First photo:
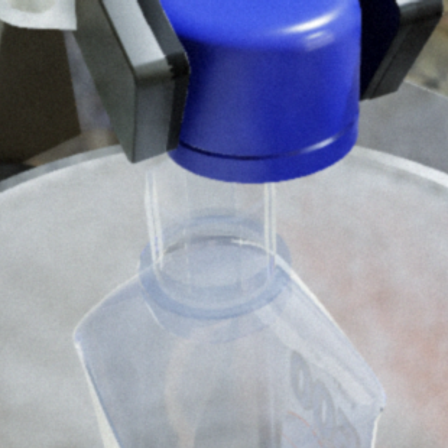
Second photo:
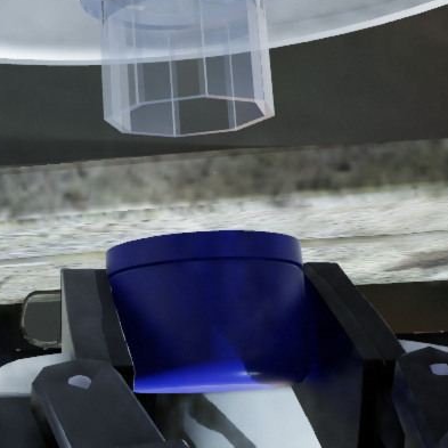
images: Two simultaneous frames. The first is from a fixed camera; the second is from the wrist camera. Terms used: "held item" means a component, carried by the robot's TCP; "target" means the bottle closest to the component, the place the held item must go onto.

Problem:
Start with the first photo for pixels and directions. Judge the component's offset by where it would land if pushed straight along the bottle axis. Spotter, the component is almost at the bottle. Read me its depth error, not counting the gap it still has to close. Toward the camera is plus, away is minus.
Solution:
+12.3 mm
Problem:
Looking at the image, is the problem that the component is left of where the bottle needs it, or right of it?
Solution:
It's right of it.
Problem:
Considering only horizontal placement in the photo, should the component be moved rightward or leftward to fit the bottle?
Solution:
It should be moved leftward.
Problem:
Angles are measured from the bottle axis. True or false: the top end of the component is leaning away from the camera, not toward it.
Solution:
True
